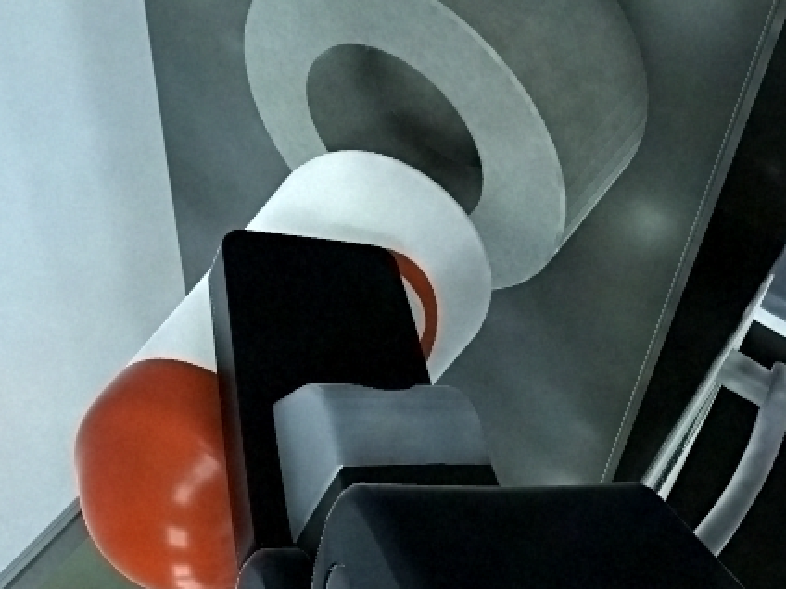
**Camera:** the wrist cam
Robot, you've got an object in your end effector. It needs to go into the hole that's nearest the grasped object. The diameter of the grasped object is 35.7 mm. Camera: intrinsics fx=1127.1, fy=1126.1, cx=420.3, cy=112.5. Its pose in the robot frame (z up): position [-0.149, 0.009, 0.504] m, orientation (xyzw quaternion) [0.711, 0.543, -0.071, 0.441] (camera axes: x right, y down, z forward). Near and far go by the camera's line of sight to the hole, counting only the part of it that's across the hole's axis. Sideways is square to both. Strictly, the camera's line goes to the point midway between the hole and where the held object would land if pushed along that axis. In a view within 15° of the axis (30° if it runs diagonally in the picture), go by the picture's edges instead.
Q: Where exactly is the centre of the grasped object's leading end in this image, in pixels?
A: (383,253)

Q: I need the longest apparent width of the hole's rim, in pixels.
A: 219

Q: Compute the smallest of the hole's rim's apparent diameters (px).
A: 126

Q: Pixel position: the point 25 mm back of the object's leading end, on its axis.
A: (298,354)

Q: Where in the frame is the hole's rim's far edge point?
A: (351,180)

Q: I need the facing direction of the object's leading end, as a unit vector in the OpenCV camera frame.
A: [0.42, -0.43, 0.80]

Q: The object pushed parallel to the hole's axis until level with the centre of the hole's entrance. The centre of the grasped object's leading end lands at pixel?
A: (467,165)

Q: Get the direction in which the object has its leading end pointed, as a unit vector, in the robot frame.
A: [0.11, -0.26, -0.96]

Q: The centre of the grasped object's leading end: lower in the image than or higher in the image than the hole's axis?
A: Lower

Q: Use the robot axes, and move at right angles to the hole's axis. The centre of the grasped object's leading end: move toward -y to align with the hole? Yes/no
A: Yes

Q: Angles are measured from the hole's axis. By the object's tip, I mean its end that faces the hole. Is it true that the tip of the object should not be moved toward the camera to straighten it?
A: No

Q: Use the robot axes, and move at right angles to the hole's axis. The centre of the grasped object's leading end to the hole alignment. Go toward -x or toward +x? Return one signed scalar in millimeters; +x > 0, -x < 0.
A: -5.6

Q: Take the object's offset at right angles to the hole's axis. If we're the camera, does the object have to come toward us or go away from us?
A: away from us

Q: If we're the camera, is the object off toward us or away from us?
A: toward us

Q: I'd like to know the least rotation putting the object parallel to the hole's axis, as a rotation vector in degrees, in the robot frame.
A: [15, 7, 0]
